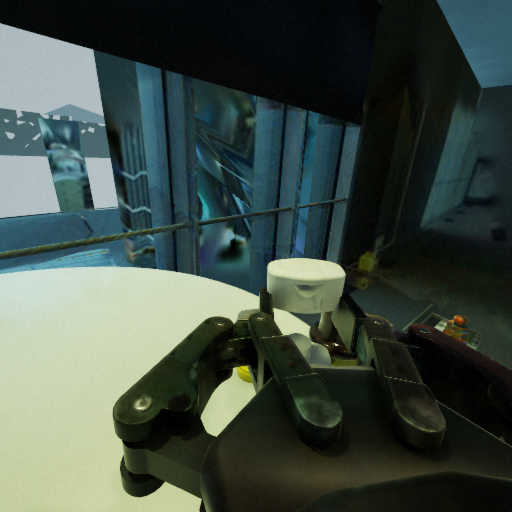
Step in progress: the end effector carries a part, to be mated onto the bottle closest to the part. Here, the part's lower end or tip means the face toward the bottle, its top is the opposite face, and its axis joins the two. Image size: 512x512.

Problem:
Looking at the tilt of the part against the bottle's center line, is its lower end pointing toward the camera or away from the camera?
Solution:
away
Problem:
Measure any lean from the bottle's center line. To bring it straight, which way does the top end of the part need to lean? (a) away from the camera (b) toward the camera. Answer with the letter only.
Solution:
a
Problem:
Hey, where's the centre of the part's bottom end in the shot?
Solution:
(302, 300)
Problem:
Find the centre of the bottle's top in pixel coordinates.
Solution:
(298, 341)
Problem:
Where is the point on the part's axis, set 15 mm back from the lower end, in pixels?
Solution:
(304, 279)
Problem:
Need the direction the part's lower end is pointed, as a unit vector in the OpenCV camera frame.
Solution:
[-0.02, 0.92, 0.38]
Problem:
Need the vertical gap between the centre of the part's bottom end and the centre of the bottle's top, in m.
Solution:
0.032
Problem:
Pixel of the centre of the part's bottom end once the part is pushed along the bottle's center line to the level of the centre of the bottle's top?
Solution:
(298, 340)
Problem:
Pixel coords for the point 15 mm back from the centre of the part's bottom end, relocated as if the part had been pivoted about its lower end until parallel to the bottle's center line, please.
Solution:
(304, 278)
